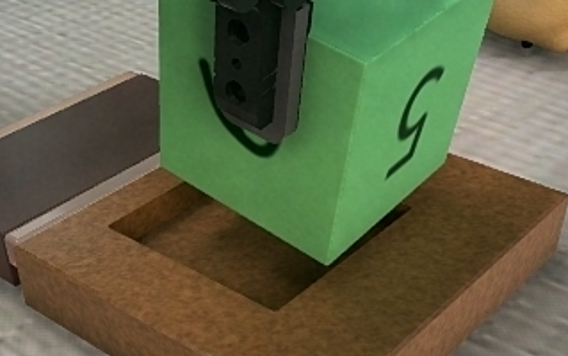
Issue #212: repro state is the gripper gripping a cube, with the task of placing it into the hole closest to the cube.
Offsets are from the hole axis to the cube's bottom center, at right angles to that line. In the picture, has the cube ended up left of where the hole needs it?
No

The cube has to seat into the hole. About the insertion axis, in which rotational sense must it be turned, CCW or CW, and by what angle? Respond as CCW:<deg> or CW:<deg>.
CW:2

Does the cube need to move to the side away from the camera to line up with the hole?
No

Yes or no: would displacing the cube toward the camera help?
Yes

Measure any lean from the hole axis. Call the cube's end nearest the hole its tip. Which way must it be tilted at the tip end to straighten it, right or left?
right

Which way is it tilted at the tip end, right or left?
left

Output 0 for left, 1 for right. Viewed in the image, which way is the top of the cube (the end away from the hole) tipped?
1

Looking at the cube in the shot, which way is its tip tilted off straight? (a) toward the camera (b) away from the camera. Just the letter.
b
